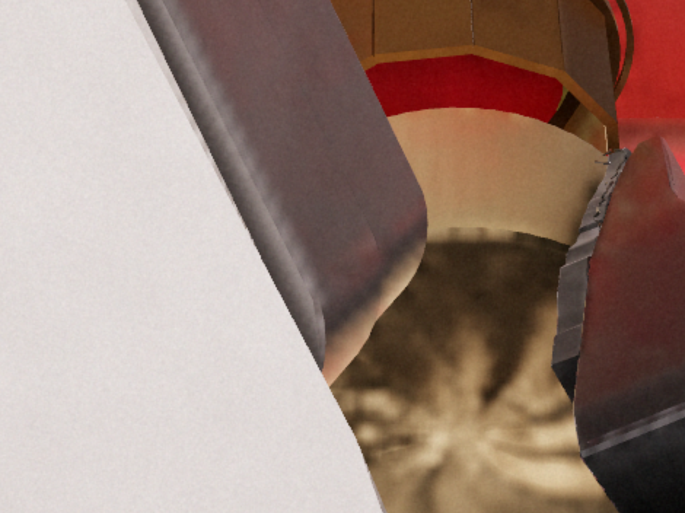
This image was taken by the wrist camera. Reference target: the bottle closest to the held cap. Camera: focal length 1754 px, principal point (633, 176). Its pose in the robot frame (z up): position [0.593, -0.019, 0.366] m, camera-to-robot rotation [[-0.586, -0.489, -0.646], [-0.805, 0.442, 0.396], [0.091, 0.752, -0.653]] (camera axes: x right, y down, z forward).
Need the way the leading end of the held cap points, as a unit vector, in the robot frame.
[-0.19, 0.15, -0.97]

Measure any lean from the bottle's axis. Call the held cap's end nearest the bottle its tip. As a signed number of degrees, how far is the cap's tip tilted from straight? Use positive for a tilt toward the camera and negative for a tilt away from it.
-14°

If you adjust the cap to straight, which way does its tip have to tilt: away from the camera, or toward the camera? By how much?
Toward the camera, 14 degrees

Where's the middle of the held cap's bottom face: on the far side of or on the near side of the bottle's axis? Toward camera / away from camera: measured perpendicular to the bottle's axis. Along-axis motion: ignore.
far side

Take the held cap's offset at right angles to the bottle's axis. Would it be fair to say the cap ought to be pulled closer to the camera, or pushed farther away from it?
pulled

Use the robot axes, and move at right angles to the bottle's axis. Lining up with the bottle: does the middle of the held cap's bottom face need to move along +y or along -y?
-y

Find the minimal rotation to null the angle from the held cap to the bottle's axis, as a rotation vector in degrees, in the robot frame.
[-8, -11, 0]

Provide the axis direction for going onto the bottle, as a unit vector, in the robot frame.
[0.00, 0.00, -1.00]

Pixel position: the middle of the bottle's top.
(447, 172)

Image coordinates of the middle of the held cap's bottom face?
(457, 281)

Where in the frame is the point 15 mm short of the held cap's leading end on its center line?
(459, 369)

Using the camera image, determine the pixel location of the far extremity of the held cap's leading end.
(461, 435)

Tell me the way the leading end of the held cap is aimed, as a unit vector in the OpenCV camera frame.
[-0.10, -0.58, 0.81]

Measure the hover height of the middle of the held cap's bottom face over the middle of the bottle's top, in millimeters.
14.3 mm

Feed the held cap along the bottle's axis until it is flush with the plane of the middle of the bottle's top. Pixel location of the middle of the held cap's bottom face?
(454, 185)

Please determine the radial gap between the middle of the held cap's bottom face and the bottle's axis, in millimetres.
2.5 mm
